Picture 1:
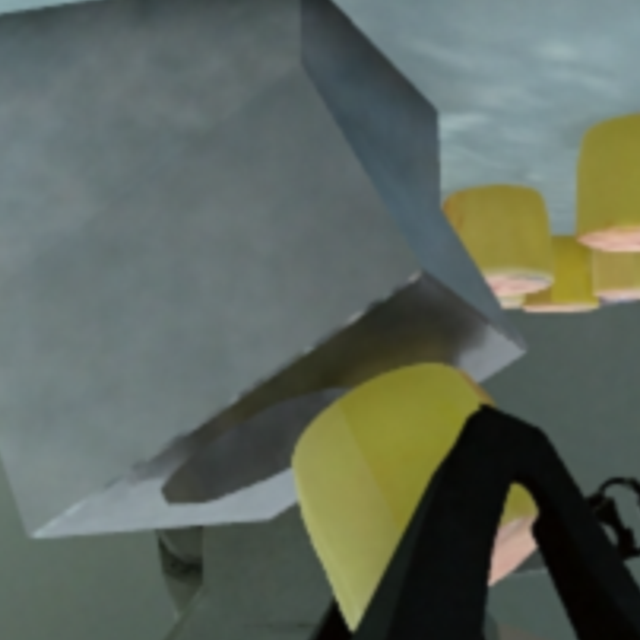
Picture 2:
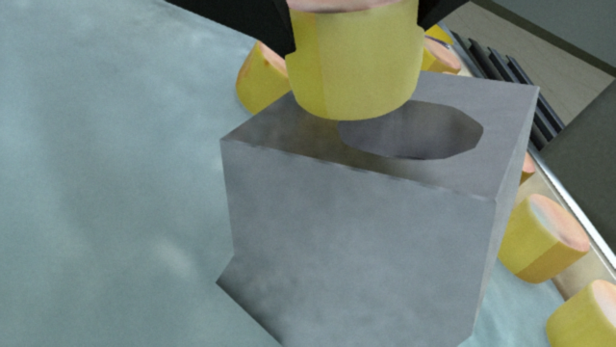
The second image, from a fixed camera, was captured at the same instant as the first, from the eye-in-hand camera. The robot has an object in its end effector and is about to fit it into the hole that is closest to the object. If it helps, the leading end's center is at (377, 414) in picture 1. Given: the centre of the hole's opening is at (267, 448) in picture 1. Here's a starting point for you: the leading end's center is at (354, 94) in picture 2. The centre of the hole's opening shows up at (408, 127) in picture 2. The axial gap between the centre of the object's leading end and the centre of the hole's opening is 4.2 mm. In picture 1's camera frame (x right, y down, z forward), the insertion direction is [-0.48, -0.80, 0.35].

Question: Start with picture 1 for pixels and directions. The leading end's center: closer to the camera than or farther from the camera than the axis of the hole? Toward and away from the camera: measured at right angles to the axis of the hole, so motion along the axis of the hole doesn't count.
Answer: closer
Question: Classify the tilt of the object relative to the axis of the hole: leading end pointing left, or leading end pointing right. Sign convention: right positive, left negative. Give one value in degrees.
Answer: 2
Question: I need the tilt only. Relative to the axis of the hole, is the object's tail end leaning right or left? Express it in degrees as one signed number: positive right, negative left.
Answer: -2
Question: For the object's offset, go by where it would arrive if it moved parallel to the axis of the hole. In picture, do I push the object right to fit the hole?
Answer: No
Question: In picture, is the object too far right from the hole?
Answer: Yes
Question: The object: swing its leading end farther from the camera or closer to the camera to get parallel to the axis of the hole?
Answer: closer
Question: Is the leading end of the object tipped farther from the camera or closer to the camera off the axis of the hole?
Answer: farther
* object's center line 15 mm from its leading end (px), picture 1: (414, 487)
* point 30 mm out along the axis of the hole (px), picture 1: (342, 606)
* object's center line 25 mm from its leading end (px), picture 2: (349, 12)
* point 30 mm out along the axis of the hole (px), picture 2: (417, 17)
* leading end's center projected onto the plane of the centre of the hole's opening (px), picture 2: (354, 107)
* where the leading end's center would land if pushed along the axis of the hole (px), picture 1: (366, 394)
